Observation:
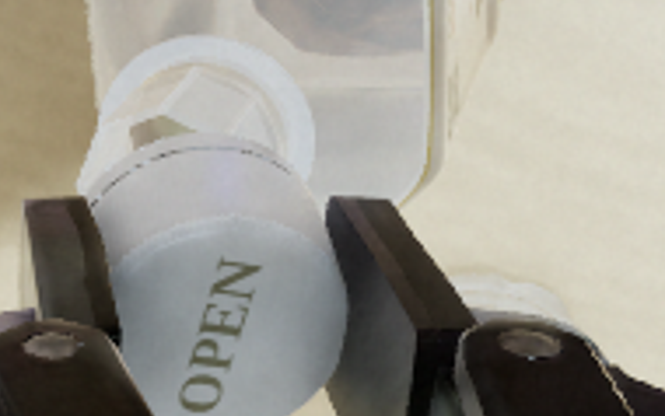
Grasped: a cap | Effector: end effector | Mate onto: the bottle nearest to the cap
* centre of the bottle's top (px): (164, 193)
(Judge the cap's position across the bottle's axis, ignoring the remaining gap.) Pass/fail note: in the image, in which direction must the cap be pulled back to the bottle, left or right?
Left
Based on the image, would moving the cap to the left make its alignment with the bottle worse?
No
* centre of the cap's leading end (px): (192, 247)
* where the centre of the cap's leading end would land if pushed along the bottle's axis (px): (235, 184)
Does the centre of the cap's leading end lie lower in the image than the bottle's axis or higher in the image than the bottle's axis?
higher
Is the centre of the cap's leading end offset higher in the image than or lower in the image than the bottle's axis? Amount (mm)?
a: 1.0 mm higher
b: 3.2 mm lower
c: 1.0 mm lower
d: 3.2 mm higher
d
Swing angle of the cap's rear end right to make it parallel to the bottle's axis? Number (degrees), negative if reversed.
-24.2
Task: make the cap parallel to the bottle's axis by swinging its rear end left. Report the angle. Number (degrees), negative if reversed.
+24.2
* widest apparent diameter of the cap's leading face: 256 px
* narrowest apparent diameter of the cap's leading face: 215 px
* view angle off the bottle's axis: 28.1°
